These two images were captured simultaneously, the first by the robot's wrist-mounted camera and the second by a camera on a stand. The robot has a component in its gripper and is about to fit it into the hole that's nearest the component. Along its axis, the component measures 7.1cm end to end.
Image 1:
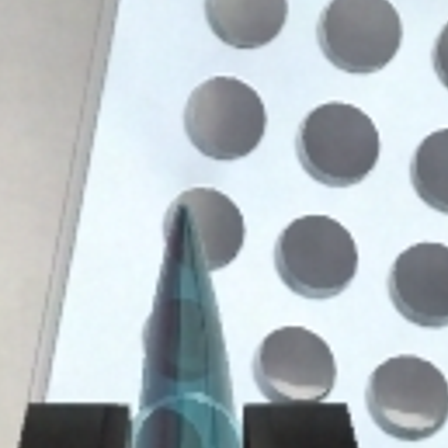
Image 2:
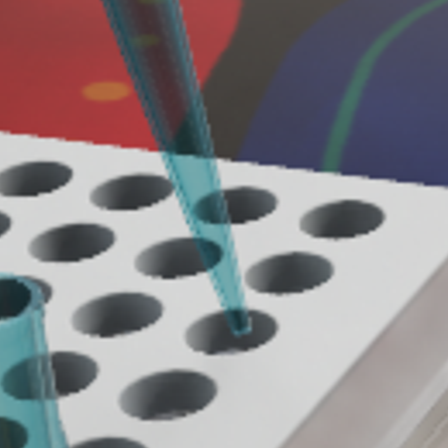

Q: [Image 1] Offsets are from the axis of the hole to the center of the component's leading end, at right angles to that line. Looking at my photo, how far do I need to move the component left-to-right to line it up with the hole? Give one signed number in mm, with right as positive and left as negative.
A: +1.6 mm

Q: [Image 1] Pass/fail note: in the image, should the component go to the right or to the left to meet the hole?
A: To the right

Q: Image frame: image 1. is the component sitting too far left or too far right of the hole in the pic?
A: too far left

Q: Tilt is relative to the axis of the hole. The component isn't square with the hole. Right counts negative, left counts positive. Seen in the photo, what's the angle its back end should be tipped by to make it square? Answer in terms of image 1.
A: 12.4°

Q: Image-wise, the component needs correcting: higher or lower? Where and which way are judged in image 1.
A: Lower

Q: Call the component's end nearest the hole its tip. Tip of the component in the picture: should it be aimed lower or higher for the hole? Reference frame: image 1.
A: lower

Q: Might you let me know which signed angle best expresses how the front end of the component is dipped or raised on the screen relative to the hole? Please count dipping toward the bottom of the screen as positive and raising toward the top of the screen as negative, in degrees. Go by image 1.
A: -8.3°

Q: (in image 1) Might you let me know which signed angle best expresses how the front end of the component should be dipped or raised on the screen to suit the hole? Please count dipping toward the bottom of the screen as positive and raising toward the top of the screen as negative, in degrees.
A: +8.3°
